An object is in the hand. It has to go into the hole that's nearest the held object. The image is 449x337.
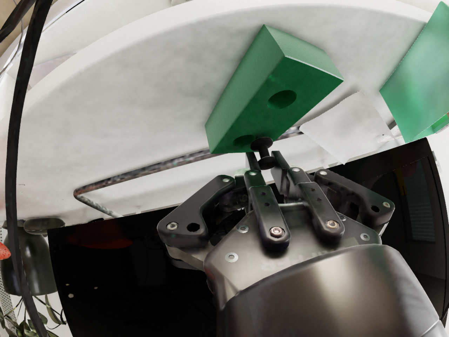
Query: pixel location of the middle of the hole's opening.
[243, 140]
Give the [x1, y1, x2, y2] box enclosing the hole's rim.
[232, 134, 255, 146]
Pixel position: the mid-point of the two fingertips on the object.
[262, 161]
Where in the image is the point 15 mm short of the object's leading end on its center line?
[265, 158]
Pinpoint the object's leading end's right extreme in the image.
[272, 139]
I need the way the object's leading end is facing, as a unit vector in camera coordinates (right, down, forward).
[-0.18, -0.91, 0.37]
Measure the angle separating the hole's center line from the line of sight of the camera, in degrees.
66
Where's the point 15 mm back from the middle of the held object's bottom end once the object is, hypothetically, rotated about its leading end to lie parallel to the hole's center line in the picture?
[266, 158]
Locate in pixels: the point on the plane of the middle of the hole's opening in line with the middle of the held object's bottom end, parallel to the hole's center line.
[259, 137]
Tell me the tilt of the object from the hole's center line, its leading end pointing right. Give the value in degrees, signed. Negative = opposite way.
1
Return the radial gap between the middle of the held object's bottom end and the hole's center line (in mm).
13.7
